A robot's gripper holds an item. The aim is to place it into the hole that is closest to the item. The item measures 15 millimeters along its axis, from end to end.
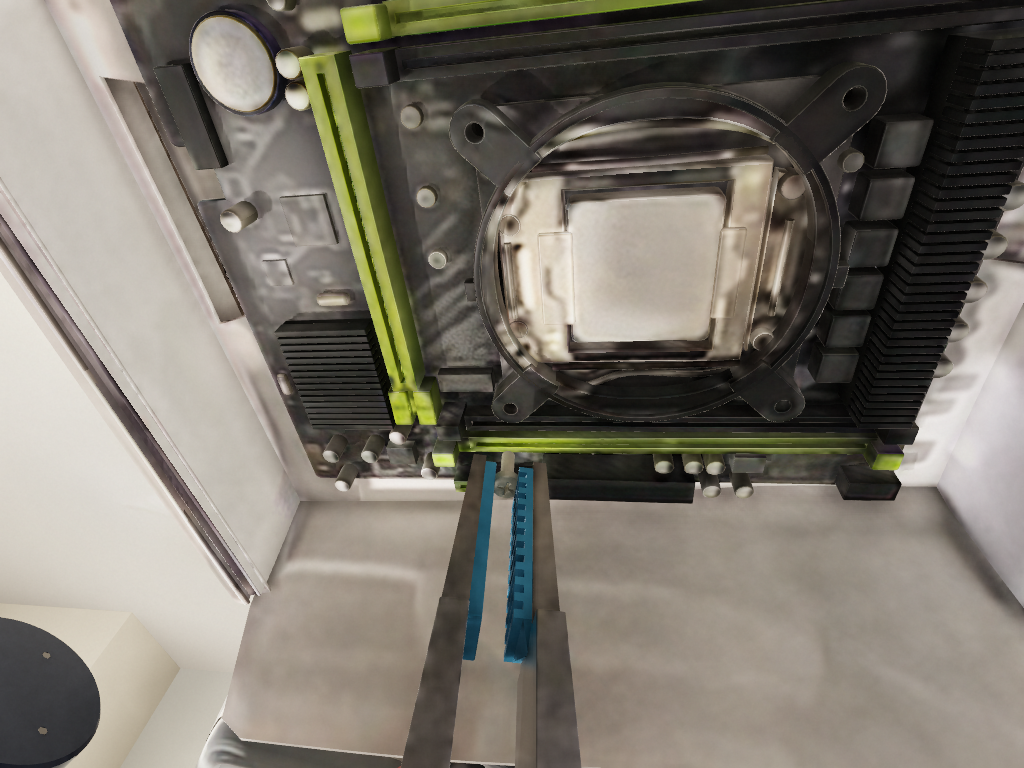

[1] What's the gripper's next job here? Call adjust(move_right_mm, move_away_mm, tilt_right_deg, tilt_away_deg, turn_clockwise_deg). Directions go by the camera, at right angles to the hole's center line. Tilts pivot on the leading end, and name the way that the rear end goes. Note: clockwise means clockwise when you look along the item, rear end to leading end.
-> adjust(-2.0, -9.5, -4, 6, 0)

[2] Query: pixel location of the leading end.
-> (508, 455)

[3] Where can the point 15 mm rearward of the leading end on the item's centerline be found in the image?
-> (506, 488)

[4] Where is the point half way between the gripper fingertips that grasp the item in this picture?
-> (506, 483)

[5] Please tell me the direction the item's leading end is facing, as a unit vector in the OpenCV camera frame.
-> [0.04, -0.51, 0.86]

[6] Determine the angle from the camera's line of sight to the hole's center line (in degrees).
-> 39°

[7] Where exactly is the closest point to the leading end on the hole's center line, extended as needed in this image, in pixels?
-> (506, 430)
